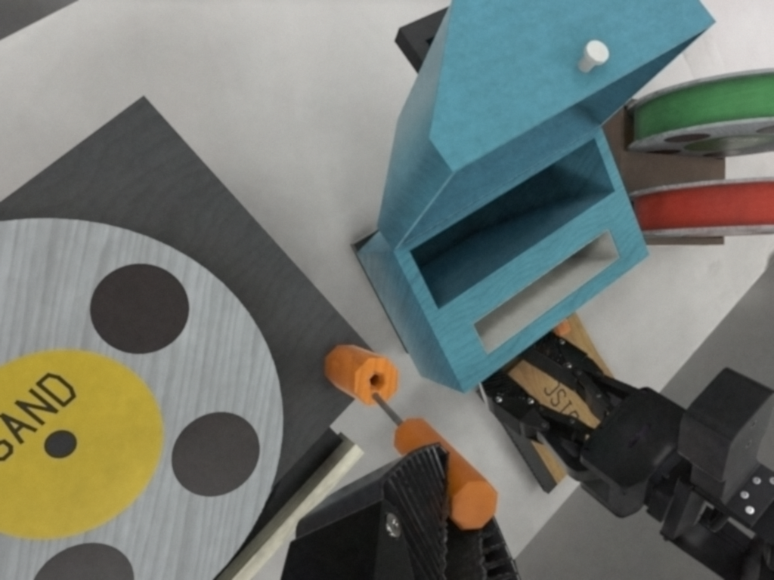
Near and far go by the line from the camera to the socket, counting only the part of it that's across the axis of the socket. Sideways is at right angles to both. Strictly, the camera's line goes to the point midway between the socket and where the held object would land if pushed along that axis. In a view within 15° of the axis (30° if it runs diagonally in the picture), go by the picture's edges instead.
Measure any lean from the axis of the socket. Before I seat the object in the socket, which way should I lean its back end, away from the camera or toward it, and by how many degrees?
Away from the camera, by 3 degrees.

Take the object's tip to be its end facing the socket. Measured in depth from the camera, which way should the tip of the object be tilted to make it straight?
Toward the camera

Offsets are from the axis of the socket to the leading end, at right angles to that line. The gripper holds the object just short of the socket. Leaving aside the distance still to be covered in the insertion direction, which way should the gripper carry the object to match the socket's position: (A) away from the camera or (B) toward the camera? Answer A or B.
A

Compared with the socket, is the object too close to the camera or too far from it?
Too close

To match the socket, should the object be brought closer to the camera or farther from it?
Farther

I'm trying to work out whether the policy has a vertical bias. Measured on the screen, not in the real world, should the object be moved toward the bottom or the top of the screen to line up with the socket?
Top

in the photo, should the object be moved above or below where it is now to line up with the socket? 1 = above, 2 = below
1

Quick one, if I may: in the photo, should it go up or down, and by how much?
Up, 5.9 mm

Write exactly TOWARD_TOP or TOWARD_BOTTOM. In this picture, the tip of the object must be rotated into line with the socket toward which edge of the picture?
TOWARD_BOTTOM

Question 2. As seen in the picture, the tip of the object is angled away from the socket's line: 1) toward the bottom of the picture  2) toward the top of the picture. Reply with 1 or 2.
2
